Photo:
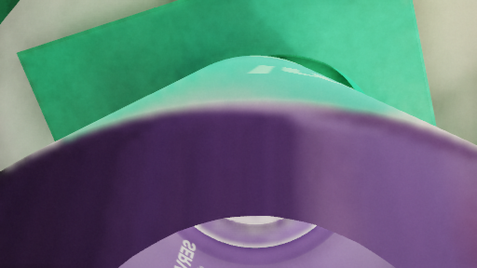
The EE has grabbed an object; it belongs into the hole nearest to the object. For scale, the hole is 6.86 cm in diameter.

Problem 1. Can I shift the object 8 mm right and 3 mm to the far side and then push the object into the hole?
Not yet. Tilt the object's back end 3° to the far side, pivoting on its leading end. Then make that move, and slide it straight in.
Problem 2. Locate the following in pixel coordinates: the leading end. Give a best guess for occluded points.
(254, 157)
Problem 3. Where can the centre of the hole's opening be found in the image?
(279, 160)
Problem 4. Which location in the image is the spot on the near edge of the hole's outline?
(266, 55)
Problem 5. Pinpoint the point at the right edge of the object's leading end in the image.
(336, 147)
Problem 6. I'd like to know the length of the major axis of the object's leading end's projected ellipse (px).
164
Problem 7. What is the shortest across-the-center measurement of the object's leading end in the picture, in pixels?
157
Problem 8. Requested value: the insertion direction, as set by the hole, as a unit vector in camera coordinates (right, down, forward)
[0.02, -0.26, 0.96]
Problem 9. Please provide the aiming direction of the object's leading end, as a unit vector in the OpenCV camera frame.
[0.03, -0.21, 0.98]
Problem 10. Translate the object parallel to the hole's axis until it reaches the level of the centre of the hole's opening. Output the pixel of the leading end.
(254, 155)
